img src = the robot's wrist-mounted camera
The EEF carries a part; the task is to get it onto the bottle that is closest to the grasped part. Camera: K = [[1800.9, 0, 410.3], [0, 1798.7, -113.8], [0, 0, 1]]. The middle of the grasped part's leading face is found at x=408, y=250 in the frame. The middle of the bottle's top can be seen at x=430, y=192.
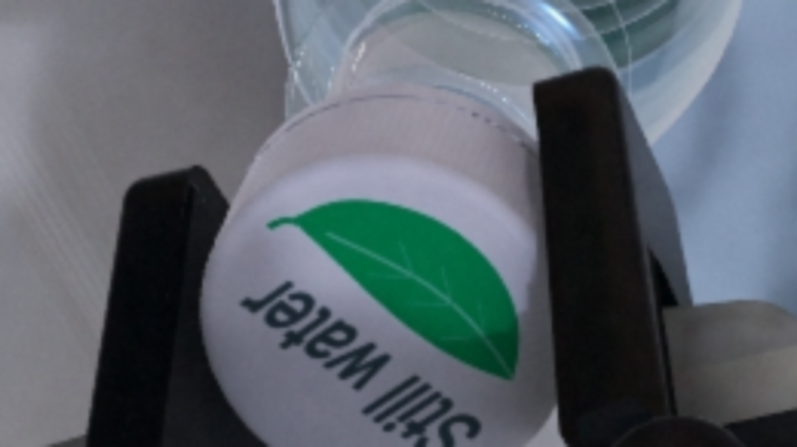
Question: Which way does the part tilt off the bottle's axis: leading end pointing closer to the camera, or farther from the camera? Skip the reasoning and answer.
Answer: farther
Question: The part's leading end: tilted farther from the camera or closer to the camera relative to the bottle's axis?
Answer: farther
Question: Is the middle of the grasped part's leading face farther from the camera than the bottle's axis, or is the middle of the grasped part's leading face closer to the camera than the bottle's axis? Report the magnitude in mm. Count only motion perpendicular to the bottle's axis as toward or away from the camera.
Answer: 3.9 mm farther
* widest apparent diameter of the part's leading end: 359 px
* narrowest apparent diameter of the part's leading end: 321 px
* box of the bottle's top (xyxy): [295, 66, 567, 313]
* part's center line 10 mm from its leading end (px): x=391, y=302
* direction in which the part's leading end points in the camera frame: [0.14, -0.26, 0.96]
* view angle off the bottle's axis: 29°
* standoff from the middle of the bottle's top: 4.4 mm
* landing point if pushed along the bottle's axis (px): x=415, y=227
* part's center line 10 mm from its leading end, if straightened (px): x=389, y=308
